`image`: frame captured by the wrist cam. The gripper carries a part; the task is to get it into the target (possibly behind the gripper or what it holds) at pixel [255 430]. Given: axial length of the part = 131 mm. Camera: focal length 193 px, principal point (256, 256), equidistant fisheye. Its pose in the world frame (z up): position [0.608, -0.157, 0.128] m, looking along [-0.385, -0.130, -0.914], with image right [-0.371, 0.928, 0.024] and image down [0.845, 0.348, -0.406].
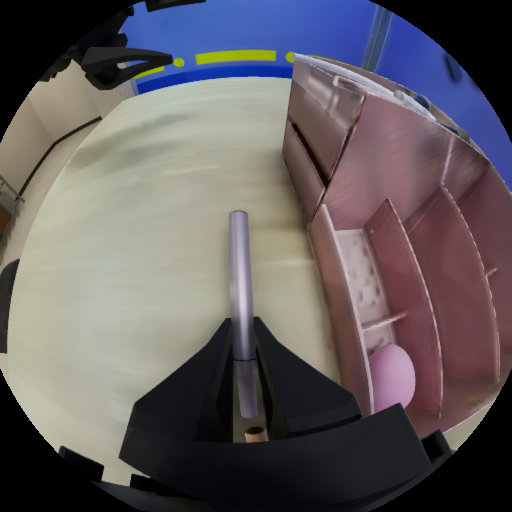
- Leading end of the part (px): (249, 414)
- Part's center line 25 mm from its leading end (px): (246, 378)
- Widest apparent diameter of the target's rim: 18 px
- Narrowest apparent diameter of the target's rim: 7 px
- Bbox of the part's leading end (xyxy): [240, 411, 257, 418]
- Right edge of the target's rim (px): (264, 428)
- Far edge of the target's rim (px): (254, 426)
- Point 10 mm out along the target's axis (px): (253, 417)
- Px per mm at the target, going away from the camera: 0.7
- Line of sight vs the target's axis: 62°
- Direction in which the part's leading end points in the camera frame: [0.07, 0.94, -0.34]
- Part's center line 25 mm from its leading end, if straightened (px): (243, 377)
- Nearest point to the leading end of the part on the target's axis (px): (252, 412)
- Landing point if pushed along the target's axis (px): (252, 432)
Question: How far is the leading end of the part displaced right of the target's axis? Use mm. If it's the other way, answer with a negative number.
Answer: -1.9
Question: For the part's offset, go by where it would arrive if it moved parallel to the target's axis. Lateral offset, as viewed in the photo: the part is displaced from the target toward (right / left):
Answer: Left
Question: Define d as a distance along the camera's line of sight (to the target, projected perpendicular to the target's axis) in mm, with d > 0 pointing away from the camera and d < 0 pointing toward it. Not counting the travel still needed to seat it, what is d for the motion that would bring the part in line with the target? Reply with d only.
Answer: 3.1
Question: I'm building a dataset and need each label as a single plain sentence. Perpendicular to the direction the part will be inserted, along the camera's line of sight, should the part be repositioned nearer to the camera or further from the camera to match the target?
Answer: It should be repositioned further from the camera.
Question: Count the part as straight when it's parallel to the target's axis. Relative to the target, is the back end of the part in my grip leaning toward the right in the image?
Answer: Yes
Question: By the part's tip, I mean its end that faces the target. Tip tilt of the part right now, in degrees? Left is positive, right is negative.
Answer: +4°
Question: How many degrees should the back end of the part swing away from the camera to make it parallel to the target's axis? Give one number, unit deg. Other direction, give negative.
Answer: 4
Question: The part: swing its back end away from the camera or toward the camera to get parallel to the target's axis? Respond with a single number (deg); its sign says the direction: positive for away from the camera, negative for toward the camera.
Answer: 4
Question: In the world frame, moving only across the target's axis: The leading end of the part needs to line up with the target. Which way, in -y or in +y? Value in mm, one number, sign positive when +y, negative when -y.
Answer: 1.5
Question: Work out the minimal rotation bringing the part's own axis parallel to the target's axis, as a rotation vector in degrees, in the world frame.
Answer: [2, -3, 4]
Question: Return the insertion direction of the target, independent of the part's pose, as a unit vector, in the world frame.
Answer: [0.87, 0.49, 0.00]
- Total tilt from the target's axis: 6°
